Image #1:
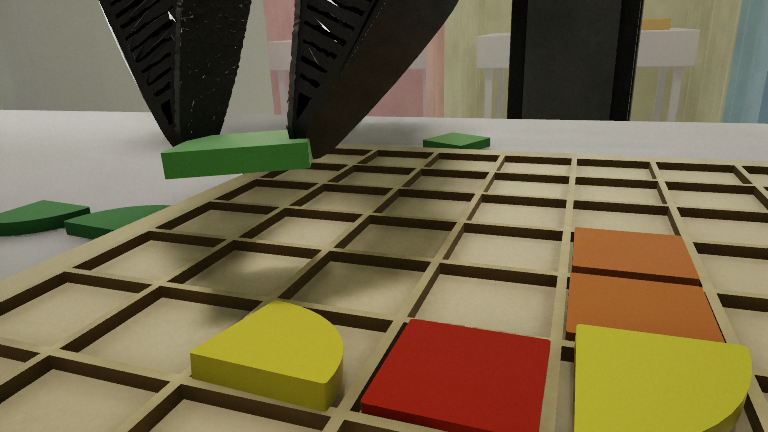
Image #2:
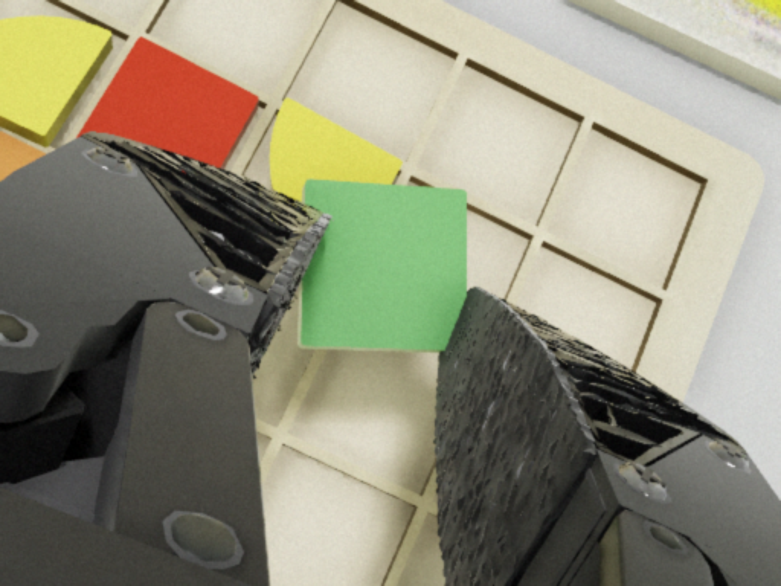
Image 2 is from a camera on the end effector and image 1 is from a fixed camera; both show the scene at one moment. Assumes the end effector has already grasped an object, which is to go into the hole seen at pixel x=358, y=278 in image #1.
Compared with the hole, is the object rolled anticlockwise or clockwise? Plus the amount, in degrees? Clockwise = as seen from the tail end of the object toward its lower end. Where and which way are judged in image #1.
24.5° anticlockwise
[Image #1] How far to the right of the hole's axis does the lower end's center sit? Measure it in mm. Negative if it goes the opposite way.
-21.7
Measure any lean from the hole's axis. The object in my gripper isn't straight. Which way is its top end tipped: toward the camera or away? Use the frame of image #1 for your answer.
Away from the camera.
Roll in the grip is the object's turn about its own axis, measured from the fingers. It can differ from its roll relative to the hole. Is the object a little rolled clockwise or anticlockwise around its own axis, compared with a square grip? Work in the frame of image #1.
Anticlockwise
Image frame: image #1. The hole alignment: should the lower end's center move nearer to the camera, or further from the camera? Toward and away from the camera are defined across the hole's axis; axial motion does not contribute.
Further
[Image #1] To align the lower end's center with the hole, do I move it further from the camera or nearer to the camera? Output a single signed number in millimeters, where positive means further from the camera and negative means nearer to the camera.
3.2
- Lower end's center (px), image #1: (249, 162)
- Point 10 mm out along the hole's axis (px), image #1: (356, 239)
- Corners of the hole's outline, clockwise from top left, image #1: (276, 298), (329, 250), (432, 261), (397, 316)
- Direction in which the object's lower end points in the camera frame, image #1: [0.06, 0.96, 0.26]
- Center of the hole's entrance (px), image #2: (242, 329)
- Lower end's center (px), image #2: (380, 270)
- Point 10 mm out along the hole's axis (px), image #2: (243, 319)
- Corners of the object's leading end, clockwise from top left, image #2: (302, 186), (458, 196), (458, 353), (297, 348)
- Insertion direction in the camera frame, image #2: [-0.18, 0.22, 0.96]
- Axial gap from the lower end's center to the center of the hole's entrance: 30.6 mm
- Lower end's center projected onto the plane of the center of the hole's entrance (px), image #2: (354, 309)
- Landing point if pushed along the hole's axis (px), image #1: (264, 294)
